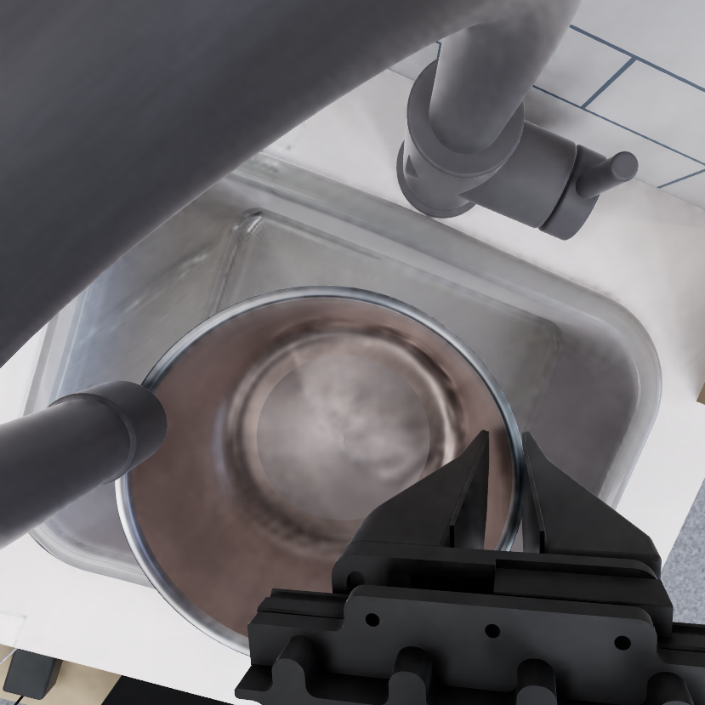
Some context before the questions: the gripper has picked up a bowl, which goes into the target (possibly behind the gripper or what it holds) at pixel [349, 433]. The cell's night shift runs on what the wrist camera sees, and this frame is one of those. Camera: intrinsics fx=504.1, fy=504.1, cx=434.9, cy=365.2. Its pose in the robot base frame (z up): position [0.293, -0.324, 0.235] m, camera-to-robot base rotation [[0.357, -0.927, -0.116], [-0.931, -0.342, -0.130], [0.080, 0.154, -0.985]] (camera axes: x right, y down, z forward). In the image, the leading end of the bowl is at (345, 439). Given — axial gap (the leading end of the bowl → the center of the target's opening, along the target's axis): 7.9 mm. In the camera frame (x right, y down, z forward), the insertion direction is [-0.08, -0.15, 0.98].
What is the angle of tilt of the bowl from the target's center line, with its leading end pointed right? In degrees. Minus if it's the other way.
1
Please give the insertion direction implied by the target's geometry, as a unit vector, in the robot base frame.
[0.00, 0.00, -1.00]
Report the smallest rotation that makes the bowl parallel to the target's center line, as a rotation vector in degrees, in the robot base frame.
[1, 1, 0]
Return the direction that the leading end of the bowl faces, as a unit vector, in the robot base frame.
[0.01, -0.01, -1.00]
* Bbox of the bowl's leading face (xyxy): [232, 329, 454, 541]
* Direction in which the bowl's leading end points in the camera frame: [-0.07, -0.16, 0.98]
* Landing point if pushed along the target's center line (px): (346, 433)
